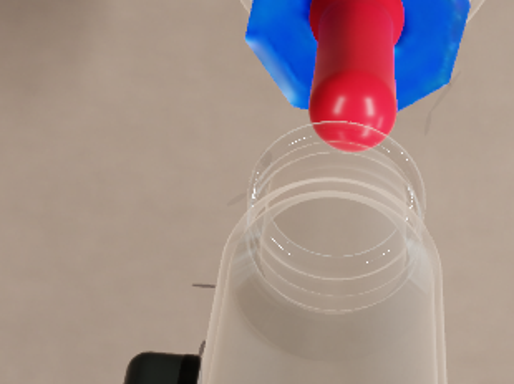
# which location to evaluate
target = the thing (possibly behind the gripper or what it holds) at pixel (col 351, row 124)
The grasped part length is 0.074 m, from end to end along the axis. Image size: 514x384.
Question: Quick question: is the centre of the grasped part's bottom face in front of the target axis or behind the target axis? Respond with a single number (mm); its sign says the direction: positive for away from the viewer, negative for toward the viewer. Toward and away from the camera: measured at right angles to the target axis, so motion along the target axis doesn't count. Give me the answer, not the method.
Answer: 3
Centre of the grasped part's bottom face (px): (336, 195)
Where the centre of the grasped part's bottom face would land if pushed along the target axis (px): (339, 142)
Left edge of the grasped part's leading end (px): (248, 190)
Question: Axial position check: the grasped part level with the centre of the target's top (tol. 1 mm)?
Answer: No
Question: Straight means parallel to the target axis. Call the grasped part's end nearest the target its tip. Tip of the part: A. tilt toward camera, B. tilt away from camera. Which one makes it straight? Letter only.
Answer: B
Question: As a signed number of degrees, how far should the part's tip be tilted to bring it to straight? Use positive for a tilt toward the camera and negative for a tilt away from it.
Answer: -3°
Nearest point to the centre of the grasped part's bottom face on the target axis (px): (349, 176)
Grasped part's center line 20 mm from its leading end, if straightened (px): (332, 274)
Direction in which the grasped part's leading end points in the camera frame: [0.01, -0.47, 0.88]
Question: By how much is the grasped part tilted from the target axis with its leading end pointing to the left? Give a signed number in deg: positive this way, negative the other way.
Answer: 0
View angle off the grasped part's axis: 32 deg
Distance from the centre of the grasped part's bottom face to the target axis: 3 mm
